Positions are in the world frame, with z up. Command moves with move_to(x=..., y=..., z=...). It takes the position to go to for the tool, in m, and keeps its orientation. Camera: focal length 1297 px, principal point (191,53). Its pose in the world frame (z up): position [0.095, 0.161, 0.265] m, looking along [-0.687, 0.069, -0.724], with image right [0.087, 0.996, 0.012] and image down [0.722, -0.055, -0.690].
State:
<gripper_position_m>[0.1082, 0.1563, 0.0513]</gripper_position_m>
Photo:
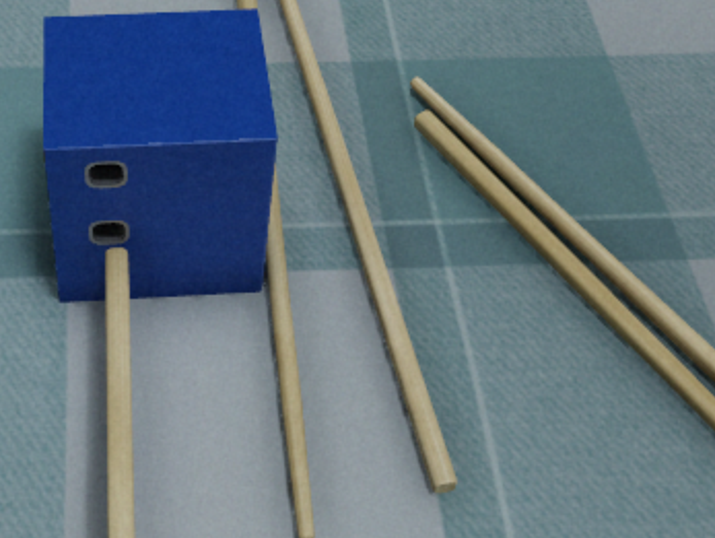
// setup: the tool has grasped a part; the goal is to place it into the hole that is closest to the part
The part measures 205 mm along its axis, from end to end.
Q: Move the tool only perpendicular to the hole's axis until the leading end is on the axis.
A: move_to(x=0.1082, y=0.1548, z=0.0564)
